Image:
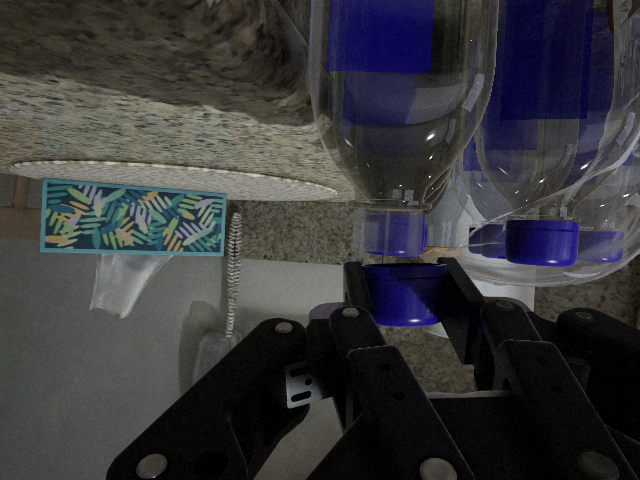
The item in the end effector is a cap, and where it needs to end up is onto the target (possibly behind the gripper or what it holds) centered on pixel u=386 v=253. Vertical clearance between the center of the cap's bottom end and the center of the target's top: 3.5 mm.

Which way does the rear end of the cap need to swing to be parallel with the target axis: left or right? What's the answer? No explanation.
Left
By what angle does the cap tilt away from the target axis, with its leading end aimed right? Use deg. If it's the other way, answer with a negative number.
-4
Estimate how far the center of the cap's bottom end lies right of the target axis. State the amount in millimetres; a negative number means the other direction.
6
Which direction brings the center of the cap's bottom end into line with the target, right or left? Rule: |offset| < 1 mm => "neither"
Left
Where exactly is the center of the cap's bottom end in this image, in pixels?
(402, 264)
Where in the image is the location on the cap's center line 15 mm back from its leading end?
(403, 307)
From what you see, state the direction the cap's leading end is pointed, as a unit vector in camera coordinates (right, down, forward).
[-0.02, -1.00, 0.01]
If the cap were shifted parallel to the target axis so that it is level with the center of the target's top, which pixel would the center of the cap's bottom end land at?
(402, 255)
